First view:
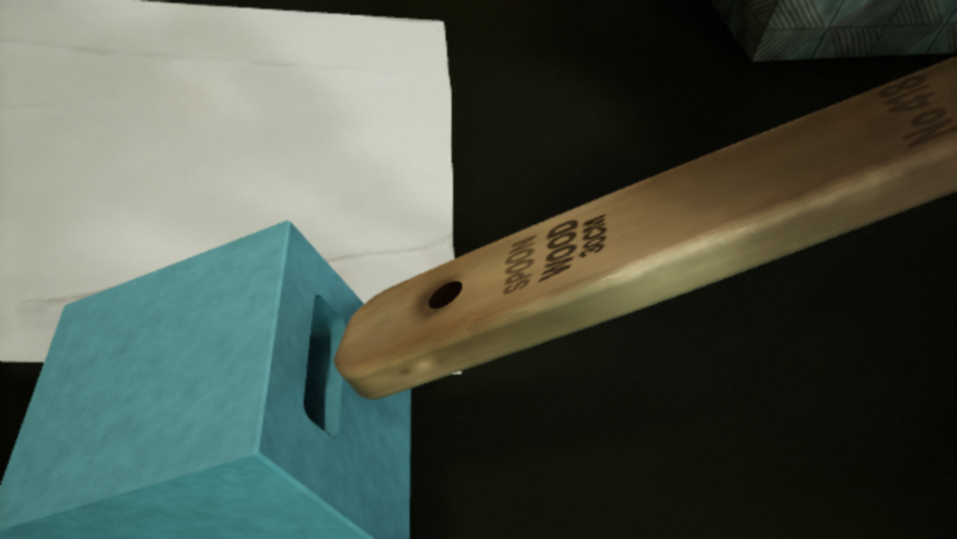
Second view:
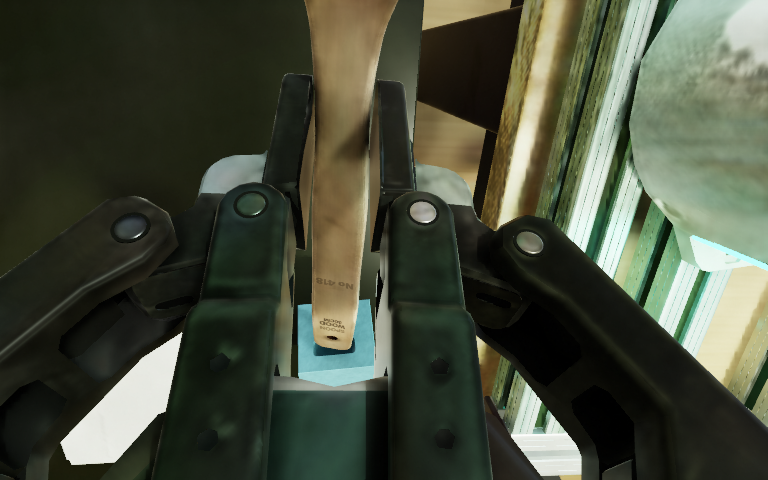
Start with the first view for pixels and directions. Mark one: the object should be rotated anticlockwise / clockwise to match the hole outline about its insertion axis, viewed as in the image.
anticlockwise

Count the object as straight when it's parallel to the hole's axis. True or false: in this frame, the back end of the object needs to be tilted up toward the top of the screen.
False

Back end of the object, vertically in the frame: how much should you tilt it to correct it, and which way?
3°, down

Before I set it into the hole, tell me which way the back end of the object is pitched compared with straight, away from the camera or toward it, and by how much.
Toward the camera by 8°

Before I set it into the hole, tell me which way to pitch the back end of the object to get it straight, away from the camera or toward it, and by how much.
Away from the camera by 8°

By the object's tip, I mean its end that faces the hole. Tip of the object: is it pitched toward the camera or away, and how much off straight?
Away, 8°

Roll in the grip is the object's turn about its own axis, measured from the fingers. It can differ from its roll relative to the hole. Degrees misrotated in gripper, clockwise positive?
+10°

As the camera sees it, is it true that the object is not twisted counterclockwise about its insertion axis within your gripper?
Yes

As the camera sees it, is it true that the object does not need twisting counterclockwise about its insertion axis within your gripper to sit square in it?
No
